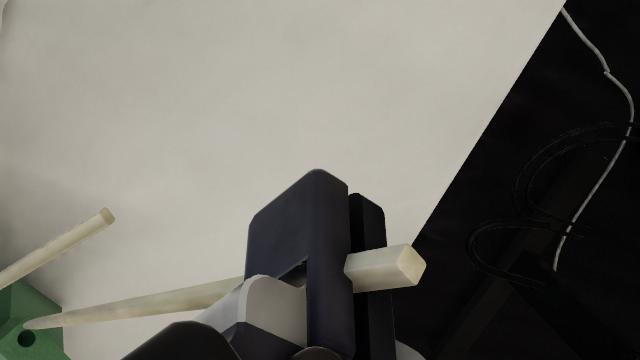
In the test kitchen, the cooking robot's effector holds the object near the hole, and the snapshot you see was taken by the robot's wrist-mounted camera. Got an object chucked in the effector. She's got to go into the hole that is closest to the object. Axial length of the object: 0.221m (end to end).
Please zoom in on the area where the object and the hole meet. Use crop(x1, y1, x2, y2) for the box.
crop(0, 260, 100, 360)
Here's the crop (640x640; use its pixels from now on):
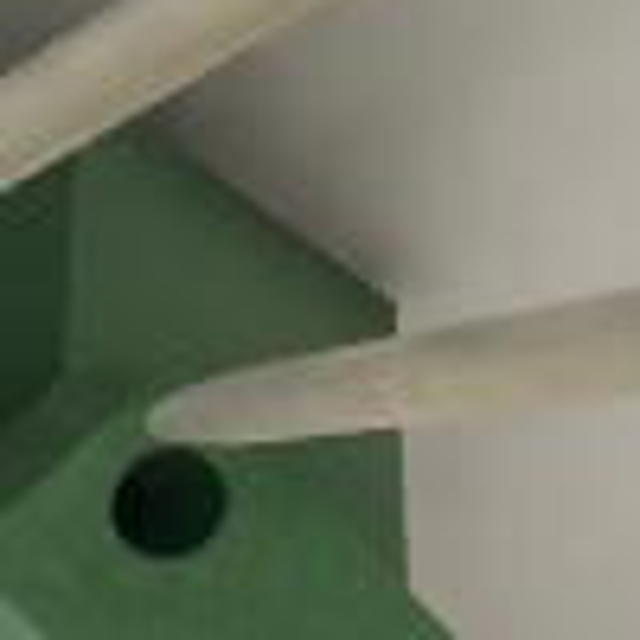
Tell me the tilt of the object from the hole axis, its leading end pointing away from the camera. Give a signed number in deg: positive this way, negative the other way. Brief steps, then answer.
If it were straight, the object would be seen about 15° from end-on
It's seen about 14° from end-on
Its tail end leans 15 - 14 = 1° closer to the camera, so its leading end points farther from the camera
Answer: +1
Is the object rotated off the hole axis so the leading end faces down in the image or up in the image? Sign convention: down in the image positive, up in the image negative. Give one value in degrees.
0
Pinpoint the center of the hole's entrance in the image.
(169, 503)
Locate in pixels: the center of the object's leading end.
(162, 419)
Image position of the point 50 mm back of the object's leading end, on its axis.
(402, 380)
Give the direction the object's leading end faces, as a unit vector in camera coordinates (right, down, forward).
[-0.60, 0.21, 0.77]
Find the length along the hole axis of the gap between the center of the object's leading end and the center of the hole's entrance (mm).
0.2 mm
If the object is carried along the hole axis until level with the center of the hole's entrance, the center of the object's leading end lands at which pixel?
(161, 419)
